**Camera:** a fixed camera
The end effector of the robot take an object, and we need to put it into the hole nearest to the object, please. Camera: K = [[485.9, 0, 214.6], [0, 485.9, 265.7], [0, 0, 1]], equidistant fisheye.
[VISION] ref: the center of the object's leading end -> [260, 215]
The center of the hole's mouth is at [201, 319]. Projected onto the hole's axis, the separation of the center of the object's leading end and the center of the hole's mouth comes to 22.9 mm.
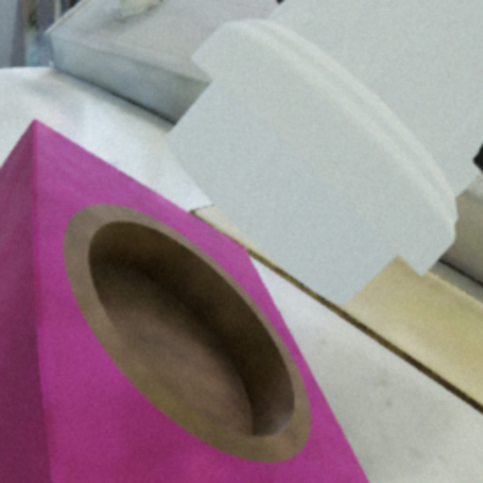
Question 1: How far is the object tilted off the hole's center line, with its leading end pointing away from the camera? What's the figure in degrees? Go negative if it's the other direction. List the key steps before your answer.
If it were straight, the object would be seen about 79° from end-on
It's seen about 81° from end-on
Its back end leans 81 - 79 = 2° away from the camera, so its leading end points towards the camera
=> -2
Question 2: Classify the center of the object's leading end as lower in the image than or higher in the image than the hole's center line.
Higher
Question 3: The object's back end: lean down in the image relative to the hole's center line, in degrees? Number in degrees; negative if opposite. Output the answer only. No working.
-2
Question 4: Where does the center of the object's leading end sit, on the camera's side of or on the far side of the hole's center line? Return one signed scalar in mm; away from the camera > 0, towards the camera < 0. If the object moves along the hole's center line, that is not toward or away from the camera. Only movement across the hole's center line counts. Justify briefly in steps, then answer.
Leading end at [260, 215], hole at [201, 319]
Gap along the axis ≈ 22.9 mm
Pushed straight in, it lands at [196, 278]
Its miss has a component of 24.8 px away from the camera
Scale that way ≈ 1.64 px/mm
Offset = 24.8 / 1.64 = 15.1 mm
=> 15.1
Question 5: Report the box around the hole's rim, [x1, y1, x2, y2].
[88, 221, 294, 436]
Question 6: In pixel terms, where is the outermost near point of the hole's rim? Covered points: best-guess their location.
[151, 375]
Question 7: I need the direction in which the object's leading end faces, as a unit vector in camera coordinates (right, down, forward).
[-0.66, 0.69, 0.30]
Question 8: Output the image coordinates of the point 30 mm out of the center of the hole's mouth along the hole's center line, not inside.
[299, 226]
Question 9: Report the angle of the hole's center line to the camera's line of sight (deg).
66
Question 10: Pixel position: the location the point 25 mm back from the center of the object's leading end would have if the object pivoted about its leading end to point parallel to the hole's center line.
[335, 141]
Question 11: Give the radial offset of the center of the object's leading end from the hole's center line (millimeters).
17.0
